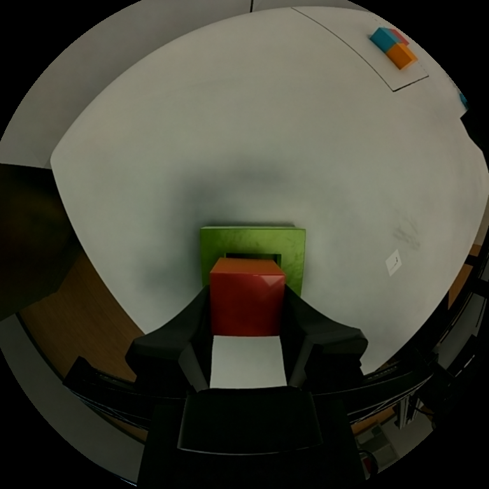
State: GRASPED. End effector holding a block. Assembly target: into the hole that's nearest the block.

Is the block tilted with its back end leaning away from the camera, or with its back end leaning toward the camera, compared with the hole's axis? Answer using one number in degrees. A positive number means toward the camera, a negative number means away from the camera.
+3

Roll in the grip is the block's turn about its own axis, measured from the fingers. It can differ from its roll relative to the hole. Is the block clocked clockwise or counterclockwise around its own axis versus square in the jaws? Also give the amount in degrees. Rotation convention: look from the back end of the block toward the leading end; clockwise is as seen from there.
clockwise, 3 degrees
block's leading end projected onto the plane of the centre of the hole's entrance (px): (245, 280)
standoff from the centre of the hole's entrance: 9 mm

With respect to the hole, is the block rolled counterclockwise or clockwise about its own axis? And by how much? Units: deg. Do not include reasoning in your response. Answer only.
clockwise, 2 degrees
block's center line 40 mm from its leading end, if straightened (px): (247, 310)
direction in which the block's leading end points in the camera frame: [-0.01, -0.11, 0.99]

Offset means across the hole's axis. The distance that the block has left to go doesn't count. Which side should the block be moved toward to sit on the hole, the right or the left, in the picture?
right

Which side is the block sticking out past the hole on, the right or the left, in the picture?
left
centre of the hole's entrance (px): (252, 280)

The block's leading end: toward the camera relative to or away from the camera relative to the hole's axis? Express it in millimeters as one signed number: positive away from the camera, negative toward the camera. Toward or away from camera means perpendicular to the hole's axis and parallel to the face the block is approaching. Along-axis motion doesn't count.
-1
